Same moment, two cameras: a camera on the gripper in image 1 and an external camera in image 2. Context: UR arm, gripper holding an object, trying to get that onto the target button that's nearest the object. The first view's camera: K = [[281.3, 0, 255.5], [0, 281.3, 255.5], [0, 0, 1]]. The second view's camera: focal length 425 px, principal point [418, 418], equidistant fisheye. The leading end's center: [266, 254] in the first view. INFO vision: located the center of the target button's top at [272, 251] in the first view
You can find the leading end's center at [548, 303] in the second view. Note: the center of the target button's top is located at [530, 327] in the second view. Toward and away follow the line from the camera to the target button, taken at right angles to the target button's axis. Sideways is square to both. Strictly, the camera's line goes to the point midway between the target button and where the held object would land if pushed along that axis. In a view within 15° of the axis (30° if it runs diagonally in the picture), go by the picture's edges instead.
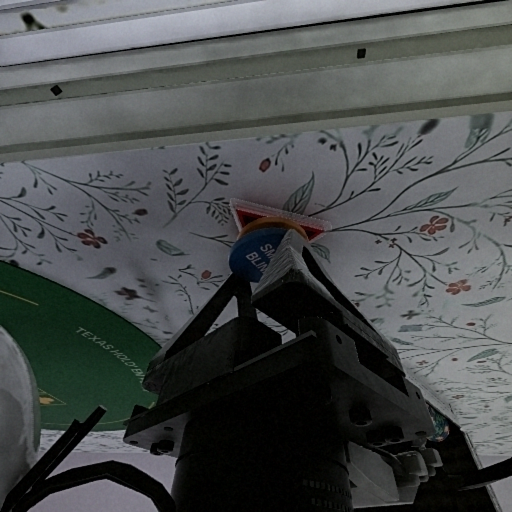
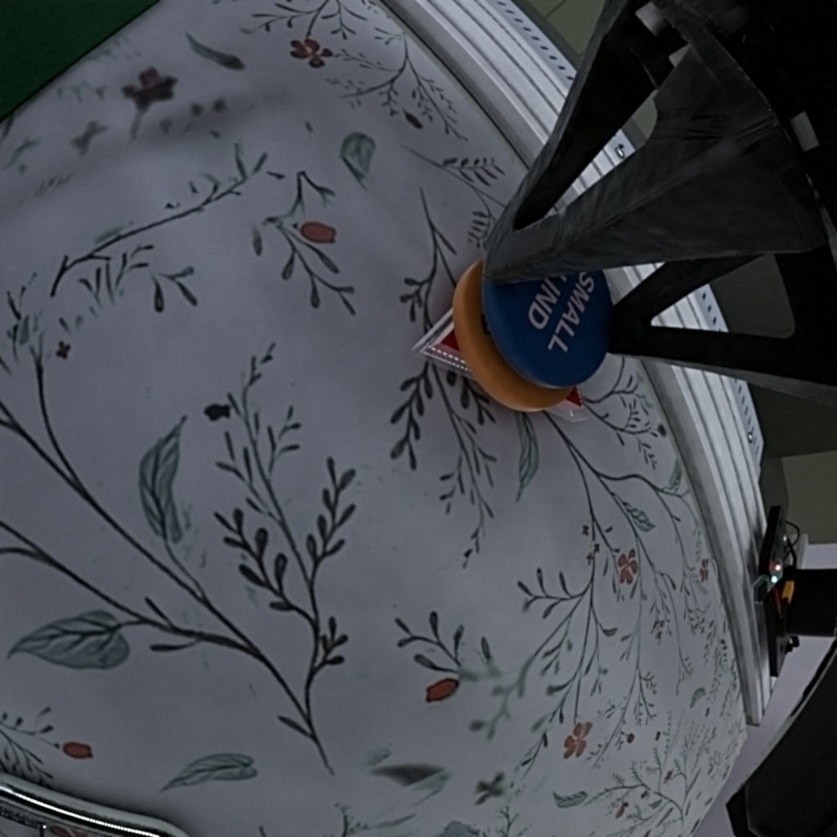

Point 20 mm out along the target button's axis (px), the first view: [272, 273]

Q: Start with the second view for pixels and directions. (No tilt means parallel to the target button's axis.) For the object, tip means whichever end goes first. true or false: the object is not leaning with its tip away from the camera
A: false

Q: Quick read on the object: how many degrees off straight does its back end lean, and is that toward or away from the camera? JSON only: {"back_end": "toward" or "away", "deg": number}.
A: {"back_end": "toward", "deg": 7}
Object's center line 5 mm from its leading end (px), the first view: [267, 260]
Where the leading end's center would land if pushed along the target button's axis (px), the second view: [531, 311]
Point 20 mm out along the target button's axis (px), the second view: [582, 305]
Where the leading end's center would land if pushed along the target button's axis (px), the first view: [266, 246]

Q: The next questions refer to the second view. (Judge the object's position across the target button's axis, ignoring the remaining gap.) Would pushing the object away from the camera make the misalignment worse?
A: Yes

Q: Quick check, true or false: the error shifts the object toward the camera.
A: False

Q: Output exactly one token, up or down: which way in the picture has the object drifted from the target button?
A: up

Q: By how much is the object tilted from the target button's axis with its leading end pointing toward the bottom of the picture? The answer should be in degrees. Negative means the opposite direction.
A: -9

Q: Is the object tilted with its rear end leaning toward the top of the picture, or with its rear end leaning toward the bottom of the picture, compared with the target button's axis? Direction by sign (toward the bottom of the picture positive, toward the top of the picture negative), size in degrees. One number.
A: 9

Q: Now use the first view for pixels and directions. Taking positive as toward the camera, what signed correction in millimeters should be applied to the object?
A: -4.0 mm

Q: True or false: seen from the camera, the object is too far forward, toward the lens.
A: True
